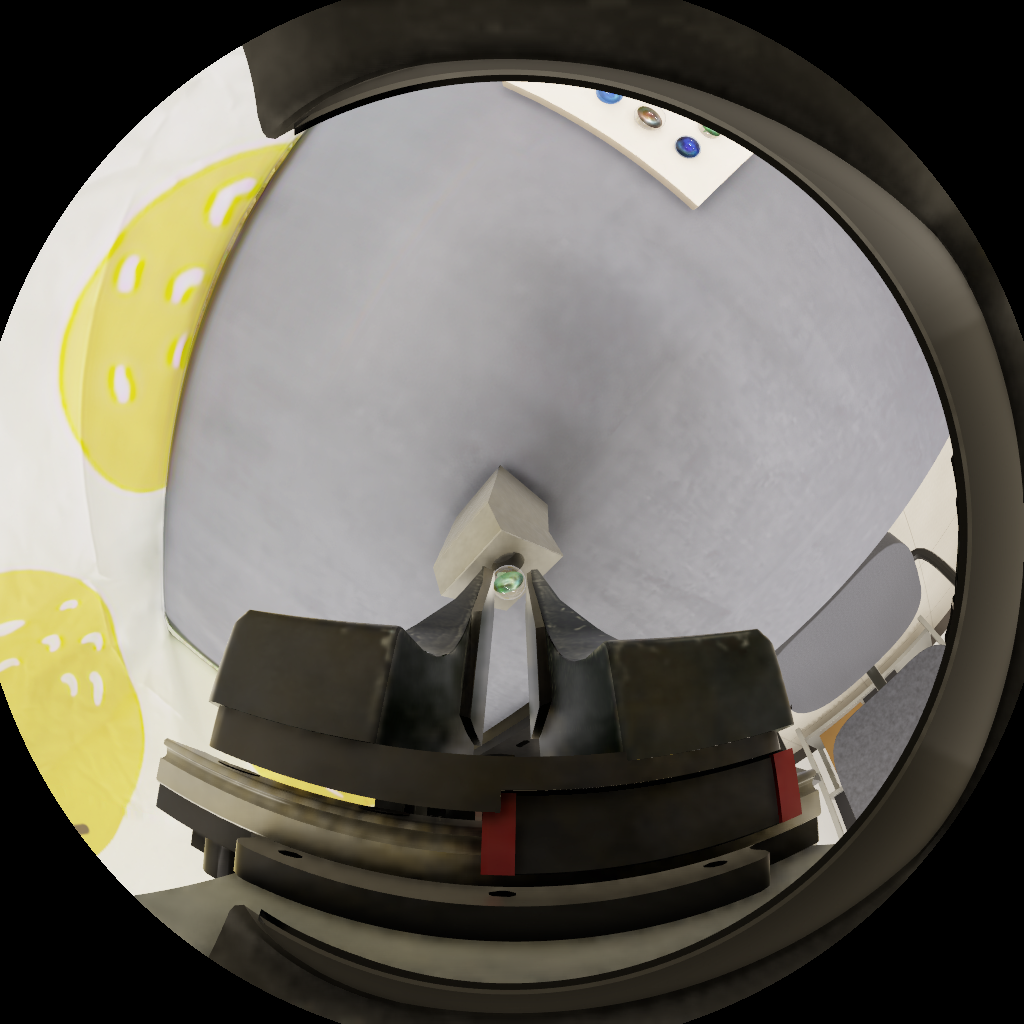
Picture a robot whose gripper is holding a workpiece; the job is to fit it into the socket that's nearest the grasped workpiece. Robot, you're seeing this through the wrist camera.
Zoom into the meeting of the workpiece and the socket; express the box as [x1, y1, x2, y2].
[470, 520, 570, 620]
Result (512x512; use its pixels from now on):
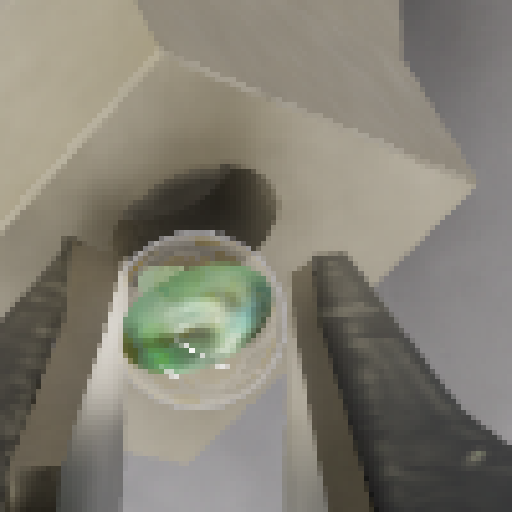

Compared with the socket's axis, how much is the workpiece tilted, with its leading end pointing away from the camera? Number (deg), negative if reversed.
1

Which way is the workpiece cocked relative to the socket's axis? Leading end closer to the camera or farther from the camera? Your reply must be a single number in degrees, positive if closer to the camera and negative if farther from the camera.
-1

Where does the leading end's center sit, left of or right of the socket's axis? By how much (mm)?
Left, 2.8 mm

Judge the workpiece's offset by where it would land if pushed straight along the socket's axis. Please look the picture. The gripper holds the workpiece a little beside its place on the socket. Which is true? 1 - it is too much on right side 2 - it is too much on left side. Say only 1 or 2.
2

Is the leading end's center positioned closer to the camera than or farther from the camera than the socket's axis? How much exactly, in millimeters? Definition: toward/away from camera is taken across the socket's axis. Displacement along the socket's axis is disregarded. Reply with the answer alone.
Closer, 1.7 mm
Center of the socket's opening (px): (194, 230)
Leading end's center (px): (169, 256)
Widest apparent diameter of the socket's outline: 180 px
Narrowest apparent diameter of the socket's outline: 109 px
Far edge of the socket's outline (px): (216, 278)
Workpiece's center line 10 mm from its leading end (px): (209, 349)
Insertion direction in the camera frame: [-0.34, -0.63, 0.70]
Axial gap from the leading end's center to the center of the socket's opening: 2.6 mm
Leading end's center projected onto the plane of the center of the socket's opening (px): (158, 232)
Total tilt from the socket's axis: 2°
